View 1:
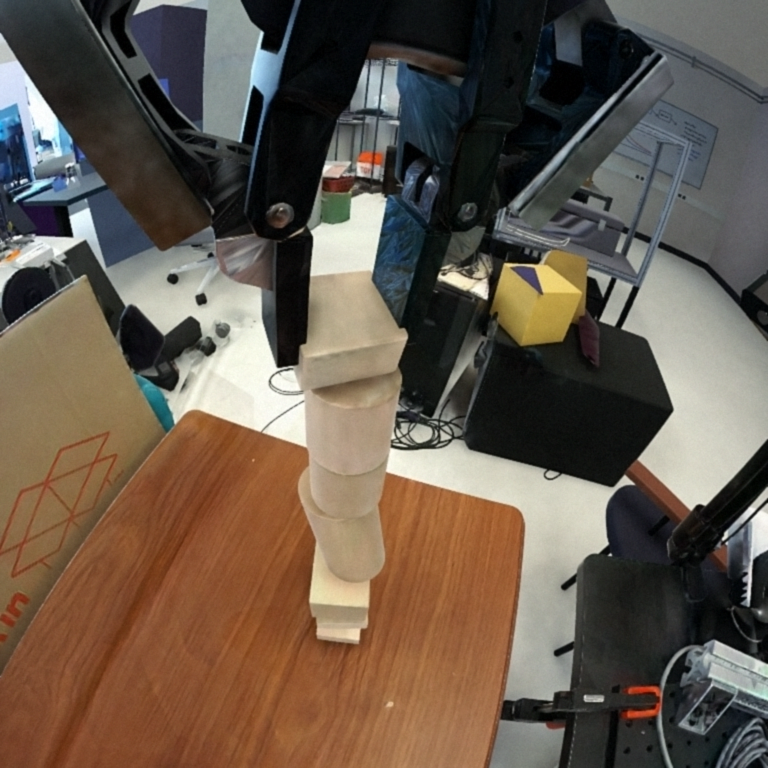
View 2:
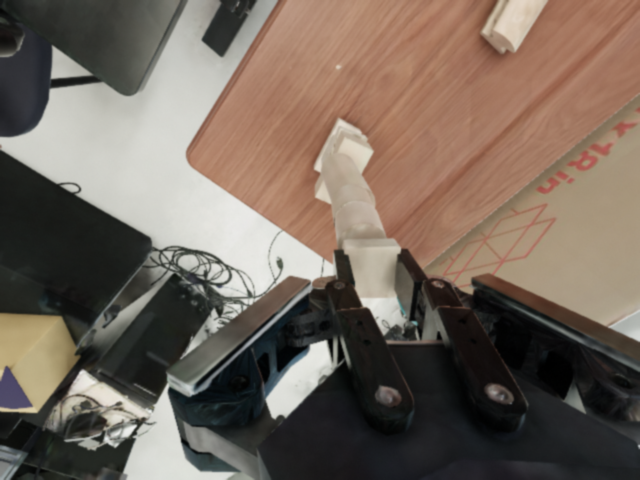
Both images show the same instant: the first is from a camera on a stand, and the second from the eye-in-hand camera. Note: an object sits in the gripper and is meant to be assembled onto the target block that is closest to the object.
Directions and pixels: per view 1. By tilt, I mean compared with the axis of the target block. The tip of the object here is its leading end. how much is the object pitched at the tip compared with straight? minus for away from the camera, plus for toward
-11°
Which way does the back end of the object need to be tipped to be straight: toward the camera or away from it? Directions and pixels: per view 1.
The back end needs to be tipped away from the camera.
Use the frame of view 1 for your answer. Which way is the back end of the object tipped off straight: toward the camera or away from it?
The back end is tipped toward the camera.
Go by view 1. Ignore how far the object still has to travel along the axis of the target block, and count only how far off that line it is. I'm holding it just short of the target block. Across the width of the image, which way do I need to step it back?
To the right.
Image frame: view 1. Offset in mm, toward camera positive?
-7.4 mm
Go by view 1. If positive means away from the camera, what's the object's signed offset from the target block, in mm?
+7.4 mm
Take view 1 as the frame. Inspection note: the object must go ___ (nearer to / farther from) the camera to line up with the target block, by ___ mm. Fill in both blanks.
Nearer to, 7.4 mm
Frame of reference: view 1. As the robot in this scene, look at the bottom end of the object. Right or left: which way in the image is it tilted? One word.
left
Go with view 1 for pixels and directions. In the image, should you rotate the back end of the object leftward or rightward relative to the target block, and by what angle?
Leftward, 5°
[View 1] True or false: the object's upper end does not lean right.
false
